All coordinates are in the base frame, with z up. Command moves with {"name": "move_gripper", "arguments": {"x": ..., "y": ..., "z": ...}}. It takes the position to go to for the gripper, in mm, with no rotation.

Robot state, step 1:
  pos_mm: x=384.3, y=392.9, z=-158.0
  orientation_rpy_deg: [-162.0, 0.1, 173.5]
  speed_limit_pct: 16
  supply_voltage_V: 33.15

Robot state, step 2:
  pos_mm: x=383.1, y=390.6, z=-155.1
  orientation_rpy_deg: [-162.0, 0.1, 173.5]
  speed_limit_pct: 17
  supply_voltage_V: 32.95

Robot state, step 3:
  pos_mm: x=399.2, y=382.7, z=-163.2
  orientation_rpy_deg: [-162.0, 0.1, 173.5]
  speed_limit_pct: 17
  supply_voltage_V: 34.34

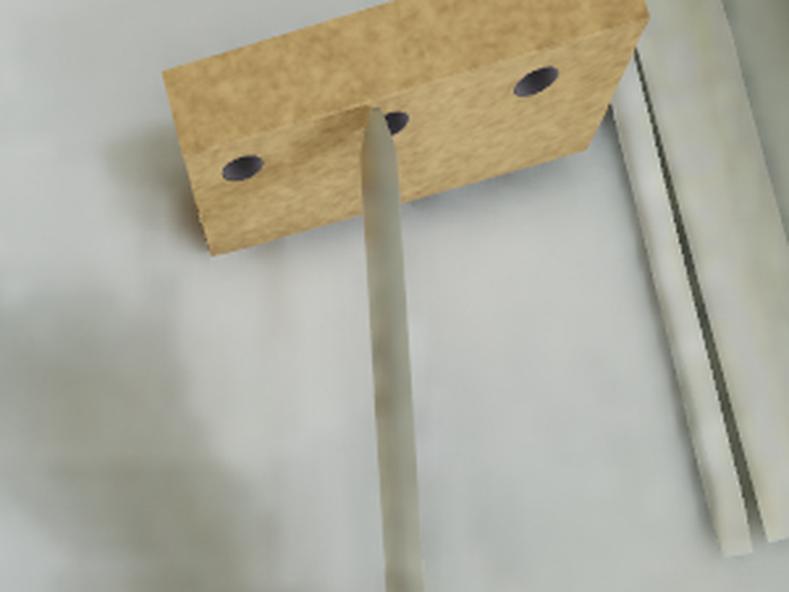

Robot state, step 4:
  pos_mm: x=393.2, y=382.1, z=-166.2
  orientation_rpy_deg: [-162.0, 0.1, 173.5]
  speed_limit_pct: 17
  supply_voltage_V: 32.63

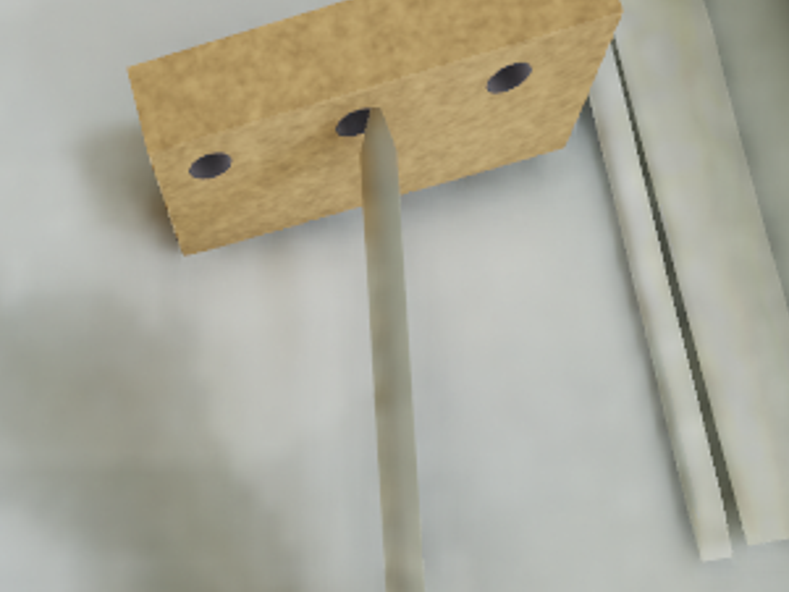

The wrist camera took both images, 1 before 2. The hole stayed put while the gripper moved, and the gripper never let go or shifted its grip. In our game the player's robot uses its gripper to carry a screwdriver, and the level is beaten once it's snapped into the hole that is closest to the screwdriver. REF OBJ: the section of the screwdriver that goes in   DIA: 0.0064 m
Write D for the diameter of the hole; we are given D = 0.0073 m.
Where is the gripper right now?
x=393.2, y=382.1, z=-166.2
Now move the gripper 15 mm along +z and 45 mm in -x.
{"name": "move_gripper", "arguments": {"x": 348.2, "y": 382.1, "z": -151.2}}
